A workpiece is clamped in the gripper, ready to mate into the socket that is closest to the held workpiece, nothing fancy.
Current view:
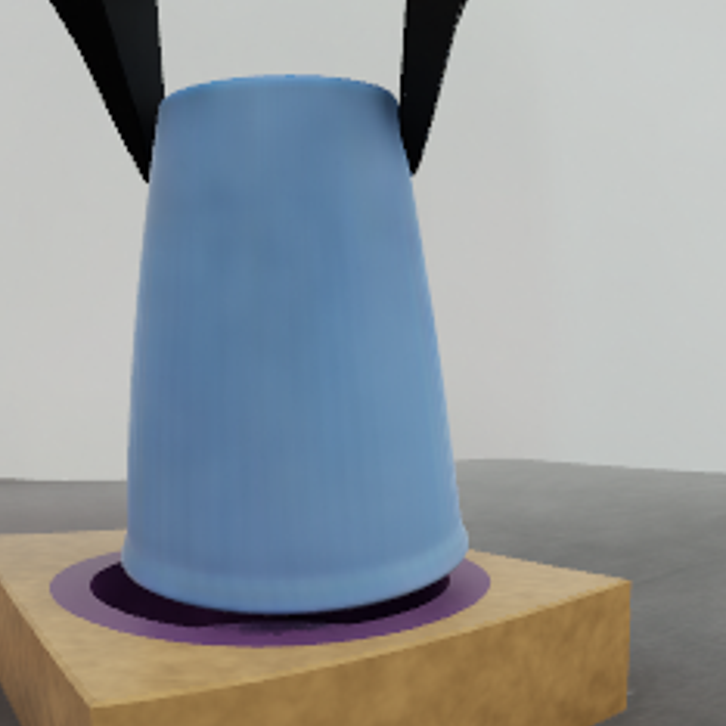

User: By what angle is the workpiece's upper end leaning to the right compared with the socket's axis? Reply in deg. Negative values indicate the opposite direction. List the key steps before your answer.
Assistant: Lower end at (294, 547)
50 mm back along its center line: (285, 343)
If it were straight, that would be at (291, 343)
The difference has a component of 5.9 px to the left
At about 4.2 px/mm, that's 5.9 / 4.2 = 1.4 mm
Its upper end leans asin(1.4 / 50) = 2° that way, so its lower end points to the right
Answer: -2
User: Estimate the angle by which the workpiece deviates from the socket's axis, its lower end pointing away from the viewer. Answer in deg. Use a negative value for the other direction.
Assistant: 8
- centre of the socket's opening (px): (269, 578)
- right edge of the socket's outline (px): (446, 571)
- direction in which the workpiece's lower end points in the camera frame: [0.03, 1.00, 0.00]
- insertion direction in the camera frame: [0.02, 0.99, -0.14]
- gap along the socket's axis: 7.9 mm
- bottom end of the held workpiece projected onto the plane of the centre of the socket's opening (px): (295, 578)
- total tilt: 8 degrees
